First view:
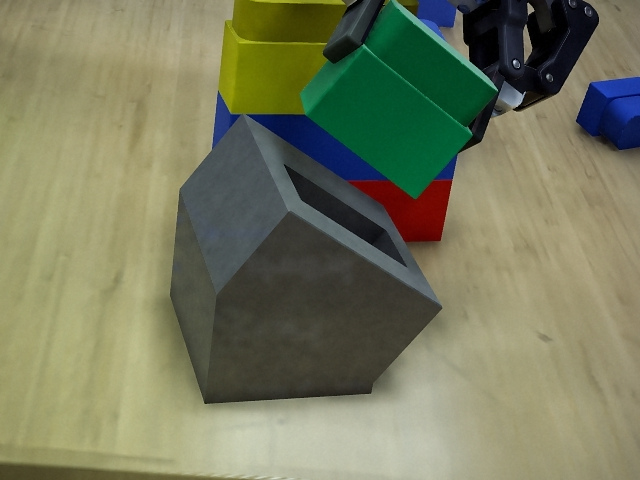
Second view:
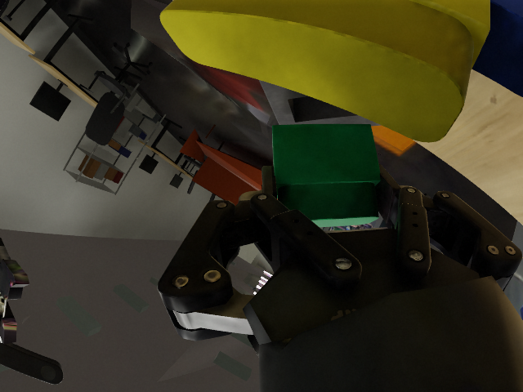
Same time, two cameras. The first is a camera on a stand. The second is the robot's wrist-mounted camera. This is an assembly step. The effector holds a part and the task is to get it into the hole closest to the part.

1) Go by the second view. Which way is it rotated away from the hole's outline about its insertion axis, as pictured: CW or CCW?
CW
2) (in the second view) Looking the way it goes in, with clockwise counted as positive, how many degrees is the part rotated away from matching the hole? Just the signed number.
+13
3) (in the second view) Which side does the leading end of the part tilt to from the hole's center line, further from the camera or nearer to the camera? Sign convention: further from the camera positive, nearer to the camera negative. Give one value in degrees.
1
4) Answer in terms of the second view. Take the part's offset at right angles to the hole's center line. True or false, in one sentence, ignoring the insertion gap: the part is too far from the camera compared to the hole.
False, it is not too far from the camera.
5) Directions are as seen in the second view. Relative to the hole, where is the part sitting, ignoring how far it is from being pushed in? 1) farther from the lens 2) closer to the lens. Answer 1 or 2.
2
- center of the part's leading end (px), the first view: [357, 146]
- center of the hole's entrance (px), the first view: [345, 215]
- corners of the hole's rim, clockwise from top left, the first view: [282, 163], [386, 230], [408, 268], [301, 200]
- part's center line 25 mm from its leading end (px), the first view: [394, 103]
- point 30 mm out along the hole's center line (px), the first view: [389, 165]
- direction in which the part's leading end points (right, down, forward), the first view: [-0.64, 0.73, 0.25]
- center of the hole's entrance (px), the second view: [335, 106]
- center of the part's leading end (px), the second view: [319, 135]
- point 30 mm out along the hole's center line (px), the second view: [341, 142]
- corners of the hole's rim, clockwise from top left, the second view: [287, 99], [380, 89], [375, 113], [295, 122]
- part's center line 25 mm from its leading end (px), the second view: [323, 170]
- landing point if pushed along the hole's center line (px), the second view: [315, 102]
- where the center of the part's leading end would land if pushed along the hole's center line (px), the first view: [318, 191]
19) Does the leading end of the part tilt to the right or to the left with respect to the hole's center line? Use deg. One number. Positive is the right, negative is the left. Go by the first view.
0
